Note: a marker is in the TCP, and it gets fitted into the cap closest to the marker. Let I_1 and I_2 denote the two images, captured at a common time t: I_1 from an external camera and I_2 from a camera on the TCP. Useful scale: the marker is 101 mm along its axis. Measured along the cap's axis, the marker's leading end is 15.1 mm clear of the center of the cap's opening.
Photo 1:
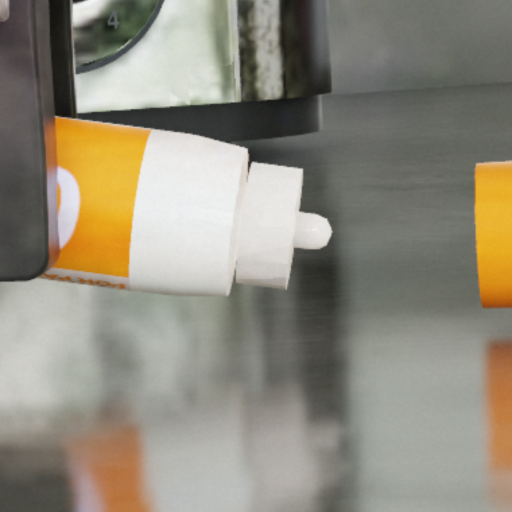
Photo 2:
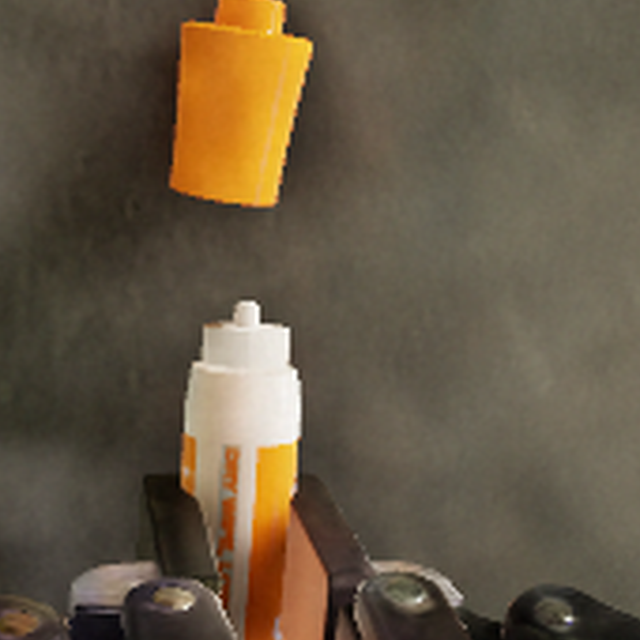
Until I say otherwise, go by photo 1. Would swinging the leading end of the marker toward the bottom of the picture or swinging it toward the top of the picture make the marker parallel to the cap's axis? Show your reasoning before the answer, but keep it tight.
Leading end at [331, 234]
20 mm back along its center line: [142, 209]
If it were straight, that would be at [144, 241]
The difference has a component of 32.2 px toward the top of the picture
At about 9.48 px/mm, that's 32.2 / 9.48 = 3.4 mm
Its tail end leans asin(3.4 / 20) = 10° that way, so its leading end points toward the bottom of the picture
Final answer: Up

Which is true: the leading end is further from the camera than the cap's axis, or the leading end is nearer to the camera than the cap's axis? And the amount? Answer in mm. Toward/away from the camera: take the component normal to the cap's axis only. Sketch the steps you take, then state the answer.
Photo 1: leading end at [331, 234], cap at [480, 235]
Photo 2: leading end at [248, 300], cap at [222, 193]
Let g be the gap along the axis, d the offset away from photo 1's camera, and s the offset downward in photo 1
s ≈ -0.7 mm
In photo 1 it looks 15.4 mm out along the axis: 1.0 g - 0.05 d = 15.4
In photo 2 it looks 6.2 mm across the axis (right is positive): -1.0 d - 0.07 s = 6.2
Solving: g = 15.1 mm, d = -6.2 mm
Final answer: Nearer, 6.2 mm

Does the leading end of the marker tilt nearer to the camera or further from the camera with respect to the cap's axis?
Further
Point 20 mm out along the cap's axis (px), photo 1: [293, 242]
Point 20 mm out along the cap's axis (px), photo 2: [201, 325]
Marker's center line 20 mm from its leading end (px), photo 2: [240, 434]
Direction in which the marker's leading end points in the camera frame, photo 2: [0.04, -0.99, -0.15]
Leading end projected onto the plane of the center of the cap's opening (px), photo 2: [265, 200]
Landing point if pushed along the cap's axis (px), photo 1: [476, 228]

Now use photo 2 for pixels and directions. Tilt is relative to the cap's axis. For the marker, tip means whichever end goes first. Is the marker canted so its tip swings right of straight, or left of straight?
Left

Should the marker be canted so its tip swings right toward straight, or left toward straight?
Right

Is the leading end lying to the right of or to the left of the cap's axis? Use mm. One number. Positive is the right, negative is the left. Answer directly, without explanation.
6.2
